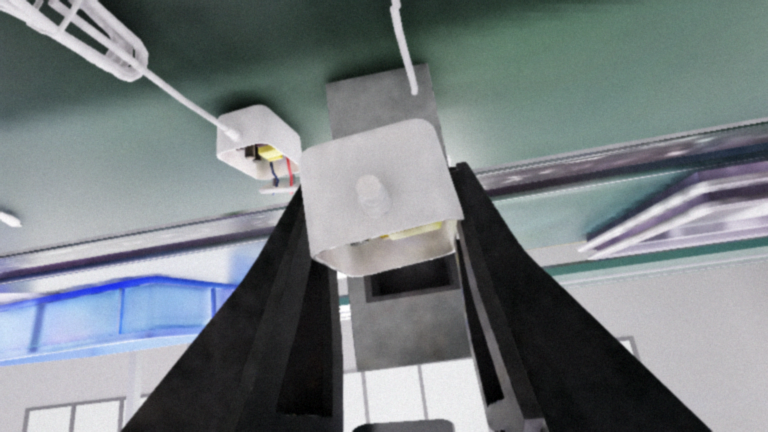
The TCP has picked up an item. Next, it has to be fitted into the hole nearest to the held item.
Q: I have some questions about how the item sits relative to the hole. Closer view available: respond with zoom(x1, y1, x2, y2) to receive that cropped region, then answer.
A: zoom(340, 100, 560, 320)
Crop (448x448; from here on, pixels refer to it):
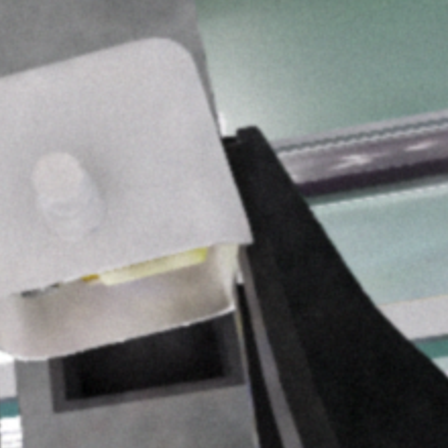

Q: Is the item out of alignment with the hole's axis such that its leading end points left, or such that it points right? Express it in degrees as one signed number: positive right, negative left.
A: 0

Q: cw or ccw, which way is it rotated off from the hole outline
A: ccw

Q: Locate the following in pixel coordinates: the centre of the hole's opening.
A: (138, 328)

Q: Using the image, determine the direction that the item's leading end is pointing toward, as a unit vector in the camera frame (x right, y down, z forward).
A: [0.14, 0.26, 0.96]

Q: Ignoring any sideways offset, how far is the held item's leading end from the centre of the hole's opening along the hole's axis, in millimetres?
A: Hard to tell when looking along the axis: roughly 40 to 59 mm. A look from the side would settle it.

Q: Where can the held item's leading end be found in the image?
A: (113, 267)

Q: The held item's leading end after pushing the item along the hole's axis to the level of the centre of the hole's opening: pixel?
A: (134, 318)

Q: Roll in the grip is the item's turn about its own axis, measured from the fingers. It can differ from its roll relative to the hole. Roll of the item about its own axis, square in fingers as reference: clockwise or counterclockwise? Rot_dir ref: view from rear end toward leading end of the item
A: Counterclockwise

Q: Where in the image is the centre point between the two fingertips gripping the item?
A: (89, 174)

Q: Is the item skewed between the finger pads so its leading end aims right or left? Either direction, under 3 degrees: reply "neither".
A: neither

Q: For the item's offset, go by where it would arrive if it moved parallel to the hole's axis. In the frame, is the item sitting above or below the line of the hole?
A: Above

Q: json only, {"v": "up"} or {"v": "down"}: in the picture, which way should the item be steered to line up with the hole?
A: {"v": "down"}

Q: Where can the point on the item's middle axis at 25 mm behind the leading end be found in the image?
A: (93, 225)

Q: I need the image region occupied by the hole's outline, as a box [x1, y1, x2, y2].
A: [51, 257, 231, 401]

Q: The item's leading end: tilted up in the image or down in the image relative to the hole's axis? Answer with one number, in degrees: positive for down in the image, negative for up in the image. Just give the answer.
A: -1
